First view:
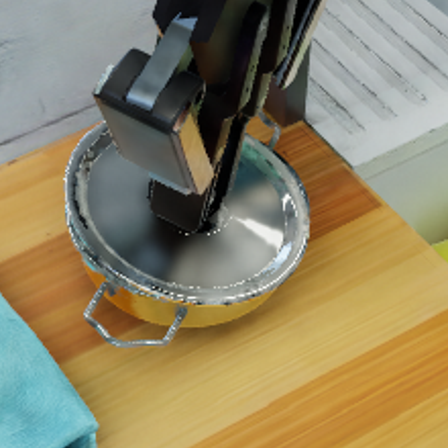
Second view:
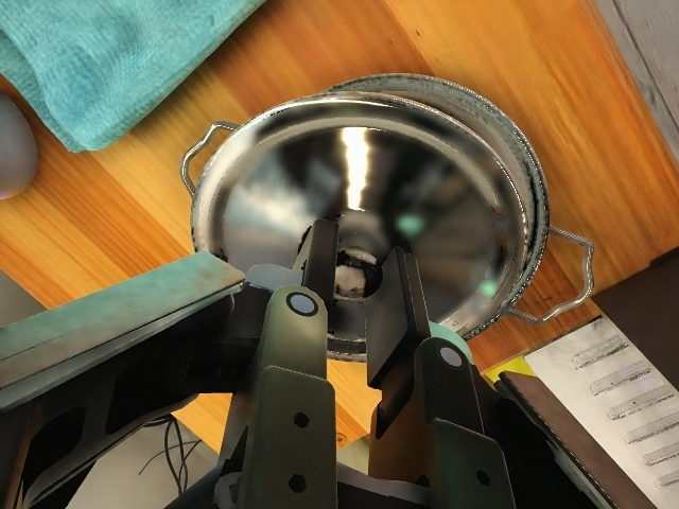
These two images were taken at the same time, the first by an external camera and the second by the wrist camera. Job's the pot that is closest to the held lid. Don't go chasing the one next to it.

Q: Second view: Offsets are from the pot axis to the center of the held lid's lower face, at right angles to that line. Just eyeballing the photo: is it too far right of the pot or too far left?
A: It's too far left.
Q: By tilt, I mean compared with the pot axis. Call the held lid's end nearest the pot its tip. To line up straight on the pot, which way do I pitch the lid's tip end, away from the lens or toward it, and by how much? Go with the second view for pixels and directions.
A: Away from the lens, 13°
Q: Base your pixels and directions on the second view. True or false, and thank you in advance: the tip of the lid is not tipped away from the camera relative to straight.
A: True
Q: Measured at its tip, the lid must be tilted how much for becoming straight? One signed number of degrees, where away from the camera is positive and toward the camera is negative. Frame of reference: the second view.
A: +13°
